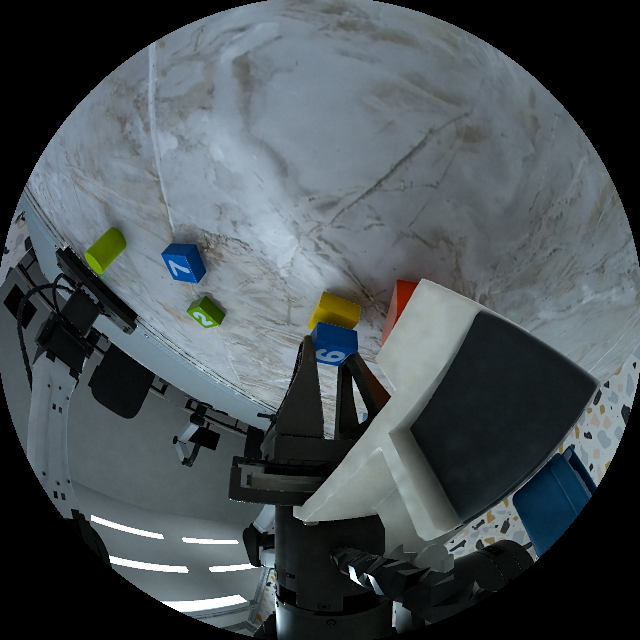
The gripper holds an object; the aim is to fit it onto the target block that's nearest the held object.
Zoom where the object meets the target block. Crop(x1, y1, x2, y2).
crop(280, 280, 380, 380)
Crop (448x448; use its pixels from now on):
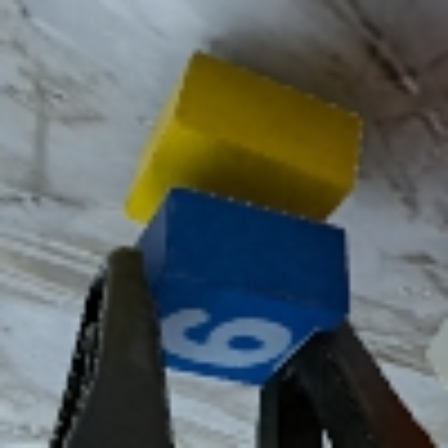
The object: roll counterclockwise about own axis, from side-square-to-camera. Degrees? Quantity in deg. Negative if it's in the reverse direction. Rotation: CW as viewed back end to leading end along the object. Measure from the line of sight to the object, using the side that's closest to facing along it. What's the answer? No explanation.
-22
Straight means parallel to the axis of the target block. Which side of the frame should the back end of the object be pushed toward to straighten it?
Left
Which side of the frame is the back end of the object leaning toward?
Right
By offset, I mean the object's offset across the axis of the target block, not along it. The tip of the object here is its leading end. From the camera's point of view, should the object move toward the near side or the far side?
Toward the near side.
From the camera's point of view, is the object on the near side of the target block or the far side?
The far side.
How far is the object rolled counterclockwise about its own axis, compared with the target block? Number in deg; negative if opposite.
-2
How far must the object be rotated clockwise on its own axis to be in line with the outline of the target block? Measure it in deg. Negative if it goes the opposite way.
-2
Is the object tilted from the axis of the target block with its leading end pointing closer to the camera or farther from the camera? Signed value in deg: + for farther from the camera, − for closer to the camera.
1
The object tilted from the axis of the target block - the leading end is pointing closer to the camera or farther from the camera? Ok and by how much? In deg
Farther, 1°
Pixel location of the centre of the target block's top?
(231,205)
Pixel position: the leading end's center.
(226,252)
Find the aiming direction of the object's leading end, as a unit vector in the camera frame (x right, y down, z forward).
[0.04, -0.80, 0.60]
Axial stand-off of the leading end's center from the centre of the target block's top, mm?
6 mm
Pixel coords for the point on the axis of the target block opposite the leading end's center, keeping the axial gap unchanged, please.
(223,239)
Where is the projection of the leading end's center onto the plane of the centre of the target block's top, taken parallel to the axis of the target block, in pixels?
(233,218)
